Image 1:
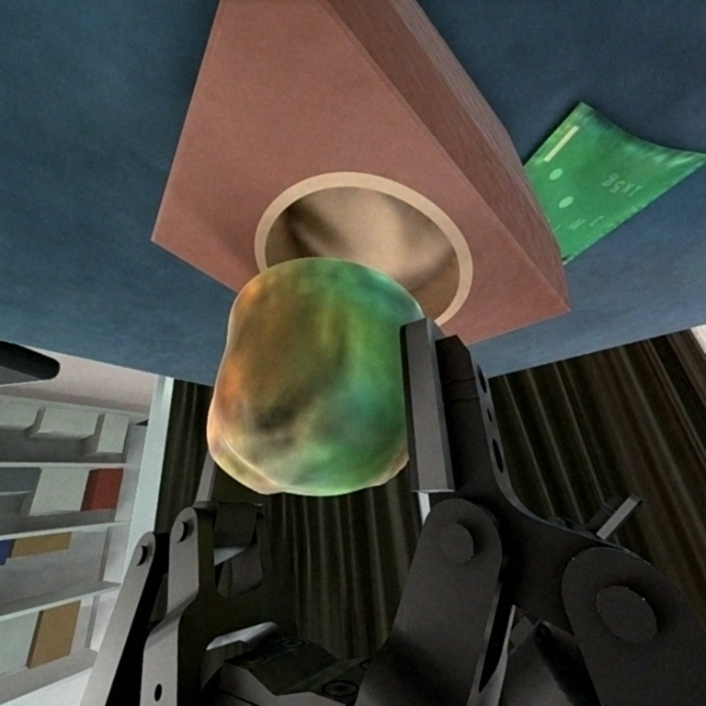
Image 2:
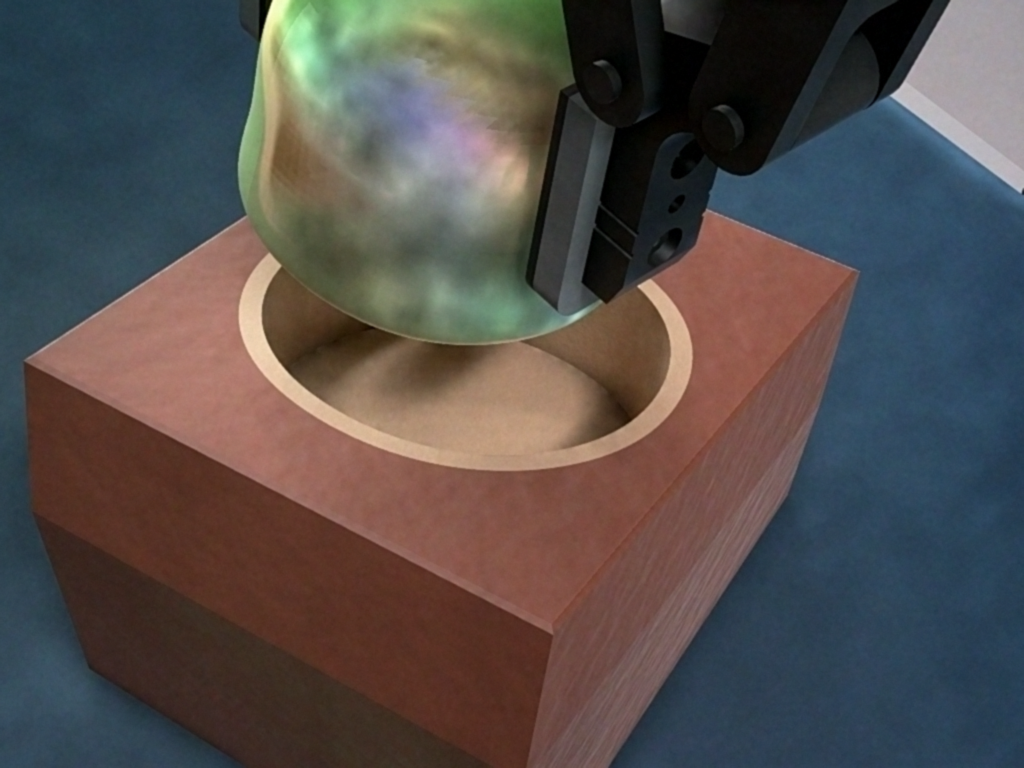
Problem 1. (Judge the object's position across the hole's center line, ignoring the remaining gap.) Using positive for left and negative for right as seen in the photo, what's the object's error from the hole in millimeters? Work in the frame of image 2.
+7.0 mm
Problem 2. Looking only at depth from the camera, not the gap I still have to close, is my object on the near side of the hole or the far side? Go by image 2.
It's on the far side.
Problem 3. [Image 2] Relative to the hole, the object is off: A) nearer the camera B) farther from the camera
B
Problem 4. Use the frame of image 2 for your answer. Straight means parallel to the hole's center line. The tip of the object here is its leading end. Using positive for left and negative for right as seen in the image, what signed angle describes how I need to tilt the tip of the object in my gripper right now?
-4°
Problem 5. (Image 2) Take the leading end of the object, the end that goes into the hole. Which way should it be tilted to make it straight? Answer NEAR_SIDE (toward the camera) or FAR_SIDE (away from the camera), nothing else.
NEAR_SIDE
